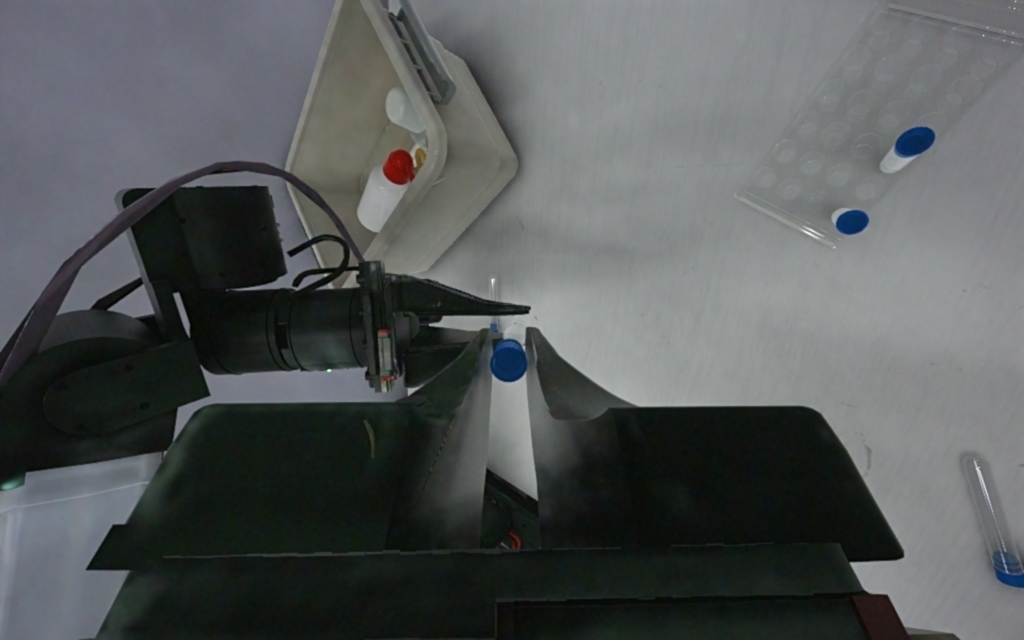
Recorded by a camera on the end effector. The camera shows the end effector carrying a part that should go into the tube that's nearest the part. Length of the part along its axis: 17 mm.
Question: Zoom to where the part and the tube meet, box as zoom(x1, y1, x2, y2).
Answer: zoom(460, 290, 560, 390)
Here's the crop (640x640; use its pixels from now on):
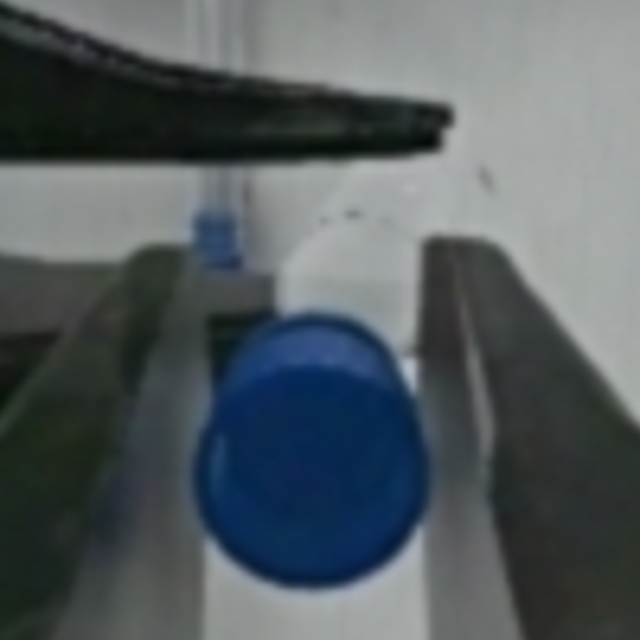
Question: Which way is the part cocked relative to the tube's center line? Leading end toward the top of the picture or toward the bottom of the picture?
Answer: Up
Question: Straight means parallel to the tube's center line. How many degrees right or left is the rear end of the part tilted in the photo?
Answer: 4° right.
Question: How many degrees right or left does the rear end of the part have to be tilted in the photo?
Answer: 4° left.
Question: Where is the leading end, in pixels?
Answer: x=315, y=391
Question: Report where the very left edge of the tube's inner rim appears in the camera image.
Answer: x=280, y=292
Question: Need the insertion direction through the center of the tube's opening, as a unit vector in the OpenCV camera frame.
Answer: [0.07, -0.10, 0.99]
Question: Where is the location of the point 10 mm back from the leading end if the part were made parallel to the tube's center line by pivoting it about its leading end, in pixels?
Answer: x=301, y=424
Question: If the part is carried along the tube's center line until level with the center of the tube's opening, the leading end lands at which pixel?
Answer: x=353, y=304
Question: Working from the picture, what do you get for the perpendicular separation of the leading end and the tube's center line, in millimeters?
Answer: 0.9 mm
